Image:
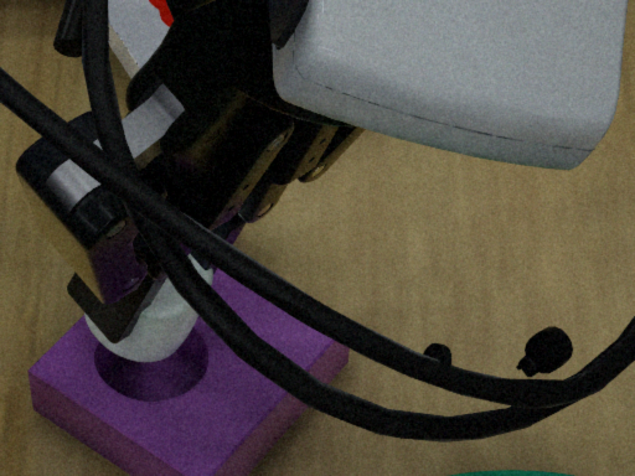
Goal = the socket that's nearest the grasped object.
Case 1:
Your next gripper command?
Tilt the grasped object's rear end 19.8° left and 4.6° away from the camera, pivoting on its lower end. Shift the grasped object 4.9 mm right and 7.6 mm towards the camera. Then push it straight in.
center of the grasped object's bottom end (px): (131, 324)
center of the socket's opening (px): (151, 358)
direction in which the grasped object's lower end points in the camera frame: [-0.38, 0.54, 0.76]
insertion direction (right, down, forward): [-0.03, 0.61, 0.79]
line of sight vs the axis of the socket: 34.5°
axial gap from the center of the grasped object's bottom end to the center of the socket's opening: 6.4 mm
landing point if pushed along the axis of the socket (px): (132, 337)
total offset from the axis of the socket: 9.0 mm
